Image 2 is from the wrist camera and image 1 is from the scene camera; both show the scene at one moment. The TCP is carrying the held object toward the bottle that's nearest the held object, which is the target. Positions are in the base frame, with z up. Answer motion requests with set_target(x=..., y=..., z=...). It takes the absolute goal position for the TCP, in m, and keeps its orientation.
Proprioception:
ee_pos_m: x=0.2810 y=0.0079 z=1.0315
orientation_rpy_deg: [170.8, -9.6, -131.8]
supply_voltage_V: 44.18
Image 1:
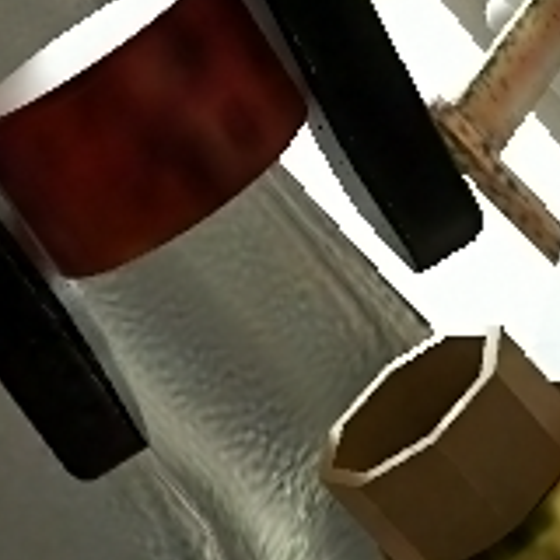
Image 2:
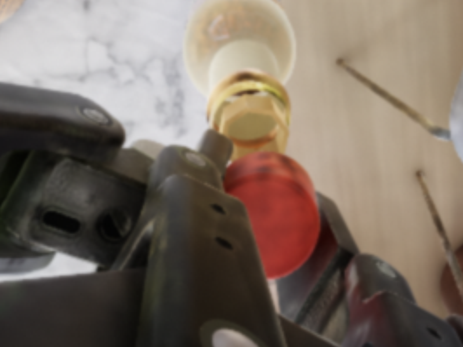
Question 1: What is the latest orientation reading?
[170.8, -9.6, -131.8]
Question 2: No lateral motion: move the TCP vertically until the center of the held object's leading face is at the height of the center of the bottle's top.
set_target(x=0.2810, y=0.0079, z=1.0061)
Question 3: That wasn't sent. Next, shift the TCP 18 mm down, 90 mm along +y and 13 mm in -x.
set_target(x=0.2680, y=0.0979, z=1.0135)
